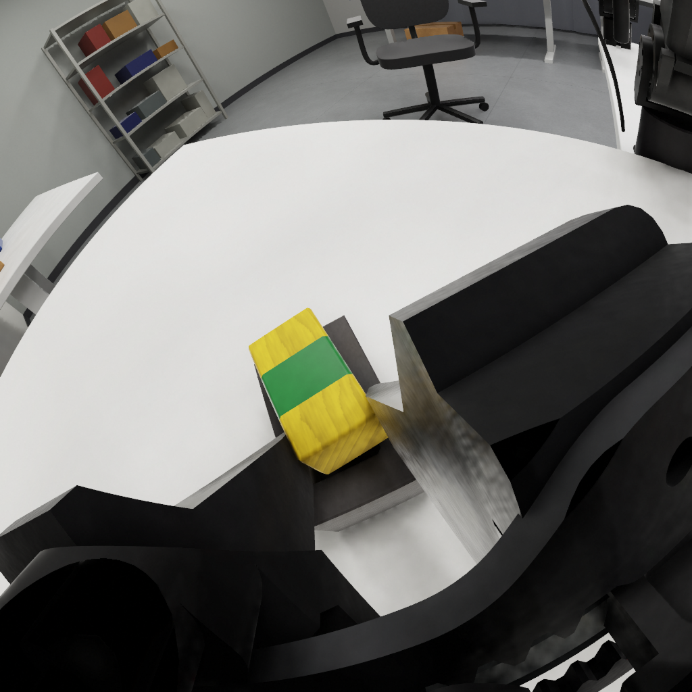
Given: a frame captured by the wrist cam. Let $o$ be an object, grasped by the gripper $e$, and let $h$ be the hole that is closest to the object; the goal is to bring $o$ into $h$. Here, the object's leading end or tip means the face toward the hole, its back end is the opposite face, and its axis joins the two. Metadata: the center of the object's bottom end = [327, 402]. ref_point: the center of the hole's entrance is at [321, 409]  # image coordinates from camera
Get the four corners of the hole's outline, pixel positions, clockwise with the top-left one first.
[272, 374], [330, 342], [382, 451], [310, 485]

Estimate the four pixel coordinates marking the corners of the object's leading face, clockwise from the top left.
[274, 373], [329, 337], [392, 436], [325, 477]

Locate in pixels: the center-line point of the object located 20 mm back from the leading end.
[305, 377]

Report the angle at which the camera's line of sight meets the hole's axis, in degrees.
30°

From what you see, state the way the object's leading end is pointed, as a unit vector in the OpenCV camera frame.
[0.29, 0.50, 0.82]

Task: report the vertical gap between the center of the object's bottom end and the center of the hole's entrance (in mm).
1.2 mm

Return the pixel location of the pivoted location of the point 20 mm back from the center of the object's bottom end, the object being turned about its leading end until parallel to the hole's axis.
[304, 377]

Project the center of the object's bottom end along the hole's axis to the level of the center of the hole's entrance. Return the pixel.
[328, 403]

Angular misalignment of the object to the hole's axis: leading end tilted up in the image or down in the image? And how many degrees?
0°

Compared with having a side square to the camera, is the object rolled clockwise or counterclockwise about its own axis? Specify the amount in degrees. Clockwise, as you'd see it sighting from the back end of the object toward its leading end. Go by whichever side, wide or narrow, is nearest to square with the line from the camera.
Clockwise, 12°

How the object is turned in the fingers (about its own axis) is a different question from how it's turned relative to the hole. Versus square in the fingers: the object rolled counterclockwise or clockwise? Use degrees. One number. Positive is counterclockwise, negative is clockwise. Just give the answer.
6

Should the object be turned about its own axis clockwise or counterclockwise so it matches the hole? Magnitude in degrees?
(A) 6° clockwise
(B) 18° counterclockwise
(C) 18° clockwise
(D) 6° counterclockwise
A

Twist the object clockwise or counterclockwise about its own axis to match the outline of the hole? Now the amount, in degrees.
Clockwise, 6°

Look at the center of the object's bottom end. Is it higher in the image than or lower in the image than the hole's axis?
Higher

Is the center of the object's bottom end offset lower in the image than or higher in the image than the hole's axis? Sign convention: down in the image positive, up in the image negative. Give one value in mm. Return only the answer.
-1.9

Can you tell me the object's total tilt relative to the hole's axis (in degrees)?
1°
